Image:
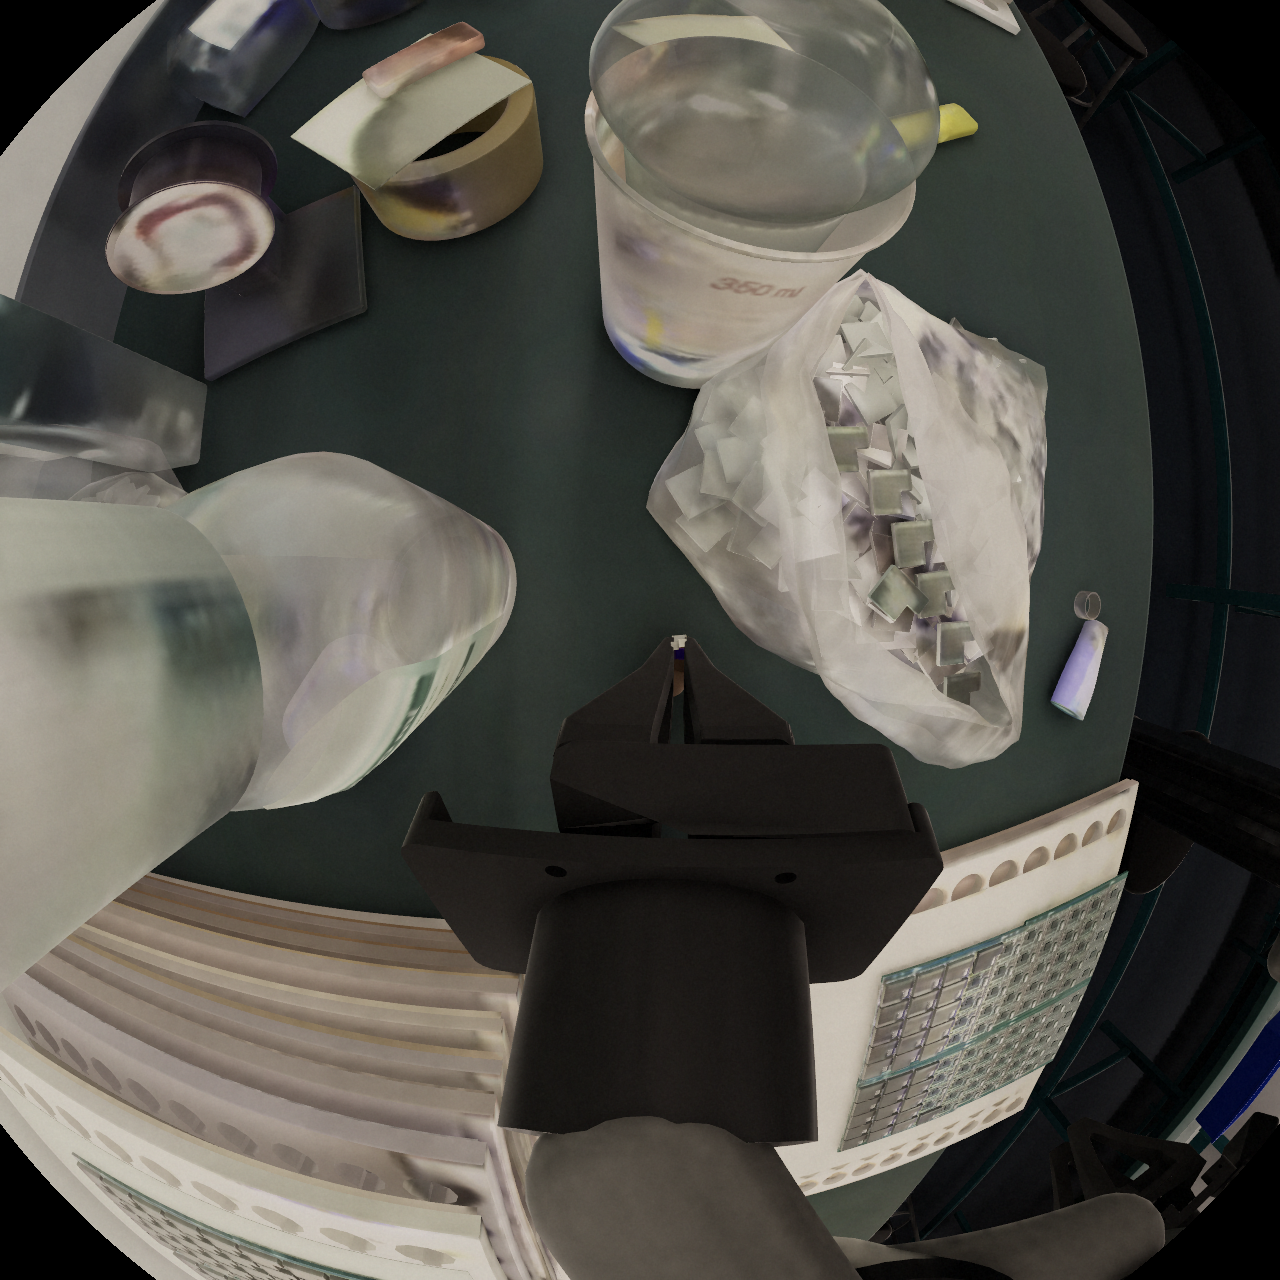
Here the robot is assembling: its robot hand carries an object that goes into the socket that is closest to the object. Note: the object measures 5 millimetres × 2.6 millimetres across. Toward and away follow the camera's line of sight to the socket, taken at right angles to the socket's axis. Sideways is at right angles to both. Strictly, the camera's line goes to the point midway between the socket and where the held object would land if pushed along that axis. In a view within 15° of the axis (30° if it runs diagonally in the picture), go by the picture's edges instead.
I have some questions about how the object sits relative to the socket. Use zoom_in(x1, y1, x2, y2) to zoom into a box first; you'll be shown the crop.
zoom_in(630, 570, 730, 670)
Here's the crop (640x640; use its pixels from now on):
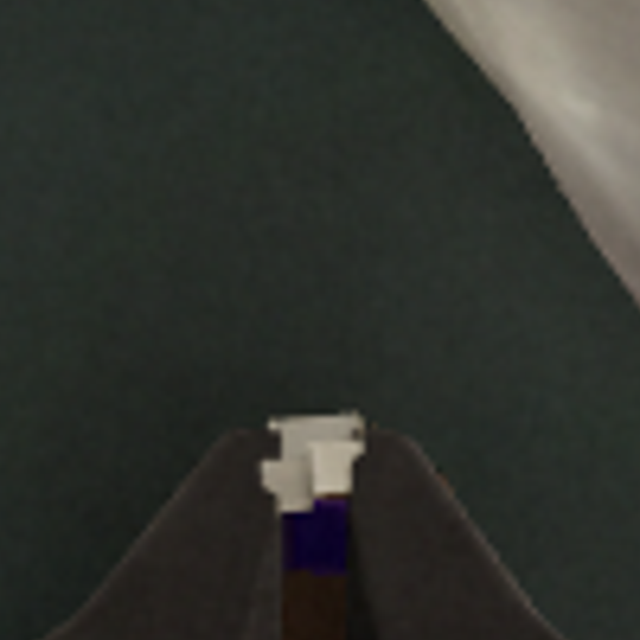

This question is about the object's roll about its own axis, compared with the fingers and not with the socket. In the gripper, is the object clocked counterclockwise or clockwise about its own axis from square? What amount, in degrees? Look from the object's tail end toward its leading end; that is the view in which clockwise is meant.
Counterclockwise, 6.0°

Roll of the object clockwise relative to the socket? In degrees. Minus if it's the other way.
-7.4

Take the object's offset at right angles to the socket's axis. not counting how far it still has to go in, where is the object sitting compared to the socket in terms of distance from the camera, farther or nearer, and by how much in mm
farther, 1 mm

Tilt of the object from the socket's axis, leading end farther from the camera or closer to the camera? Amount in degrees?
Farther, 27.9°

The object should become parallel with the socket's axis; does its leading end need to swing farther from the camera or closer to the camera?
Closer
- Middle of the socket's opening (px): (345, 538)
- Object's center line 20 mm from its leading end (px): (313, 482)
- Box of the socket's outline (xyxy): [293, 505, 398, 570]
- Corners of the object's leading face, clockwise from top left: (267, 421), (360, 412), (364, 460), (272, 468)
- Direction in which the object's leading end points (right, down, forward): [0.08, -0.10, 0.99]
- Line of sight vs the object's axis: 5.8°
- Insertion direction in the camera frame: [-0.10, 0.34, 0.93]
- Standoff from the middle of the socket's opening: 7 mm
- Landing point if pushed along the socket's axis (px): (294, 485)
